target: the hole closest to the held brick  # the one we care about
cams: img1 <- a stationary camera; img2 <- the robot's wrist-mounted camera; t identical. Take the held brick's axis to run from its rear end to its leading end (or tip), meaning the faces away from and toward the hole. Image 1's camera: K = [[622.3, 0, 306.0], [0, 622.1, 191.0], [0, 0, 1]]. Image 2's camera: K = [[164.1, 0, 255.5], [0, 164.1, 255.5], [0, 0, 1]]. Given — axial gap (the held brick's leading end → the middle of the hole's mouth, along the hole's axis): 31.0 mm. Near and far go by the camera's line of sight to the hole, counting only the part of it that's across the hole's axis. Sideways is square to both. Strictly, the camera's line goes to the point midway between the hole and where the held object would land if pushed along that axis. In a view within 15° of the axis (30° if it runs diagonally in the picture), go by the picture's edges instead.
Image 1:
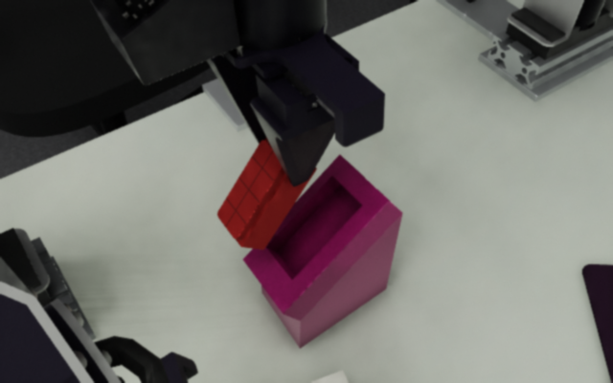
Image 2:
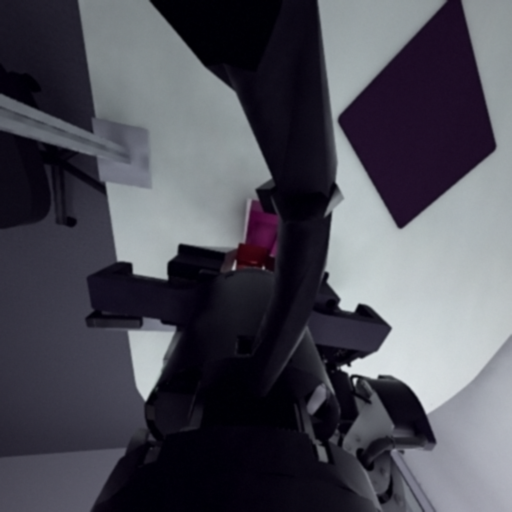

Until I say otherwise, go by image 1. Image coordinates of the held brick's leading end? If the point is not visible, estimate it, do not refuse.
(276, 195)
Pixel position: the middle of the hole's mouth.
(312, 226)
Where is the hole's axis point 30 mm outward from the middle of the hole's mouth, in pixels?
(288, 211)
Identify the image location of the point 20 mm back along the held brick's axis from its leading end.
(253, 190)
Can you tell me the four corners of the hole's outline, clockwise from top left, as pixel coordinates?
(332, 175), (362, 205), (292, 280), (265, 247)
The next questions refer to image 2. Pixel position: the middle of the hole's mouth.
(263, 240)
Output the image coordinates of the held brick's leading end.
(250, 255)
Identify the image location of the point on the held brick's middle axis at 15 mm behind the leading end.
(248, 266)
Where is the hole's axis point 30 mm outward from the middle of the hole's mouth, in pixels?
(261, 257)
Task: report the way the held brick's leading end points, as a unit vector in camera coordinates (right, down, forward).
[0.13, -0.92, 0.38]
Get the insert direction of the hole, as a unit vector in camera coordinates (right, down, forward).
[0.10, -0.79, 0.61]
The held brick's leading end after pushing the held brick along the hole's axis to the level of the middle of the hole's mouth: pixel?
(253, 238)
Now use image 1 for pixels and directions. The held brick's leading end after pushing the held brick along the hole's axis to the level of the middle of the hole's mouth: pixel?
(301, 212)
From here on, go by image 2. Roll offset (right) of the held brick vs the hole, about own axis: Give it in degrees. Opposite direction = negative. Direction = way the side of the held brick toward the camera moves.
1
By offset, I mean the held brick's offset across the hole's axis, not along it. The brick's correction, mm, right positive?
14.4 mm
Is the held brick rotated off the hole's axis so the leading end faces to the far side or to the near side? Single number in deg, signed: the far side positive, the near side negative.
-15
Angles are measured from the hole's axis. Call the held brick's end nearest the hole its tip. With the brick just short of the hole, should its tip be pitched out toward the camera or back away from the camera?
Back away from the camera
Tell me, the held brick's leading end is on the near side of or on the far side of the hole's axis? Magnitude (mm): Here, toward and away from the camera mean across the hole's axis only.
near side, 2.3 mm
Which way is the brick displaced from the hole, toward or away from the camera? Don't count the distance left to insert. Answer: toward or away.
toward
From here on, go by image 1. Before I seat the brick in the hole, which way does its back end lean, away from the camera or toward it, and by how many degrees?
Away from the camera, by 3 degrees.
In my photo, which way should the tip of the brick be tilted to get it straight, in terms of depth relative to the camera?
Away from the camera
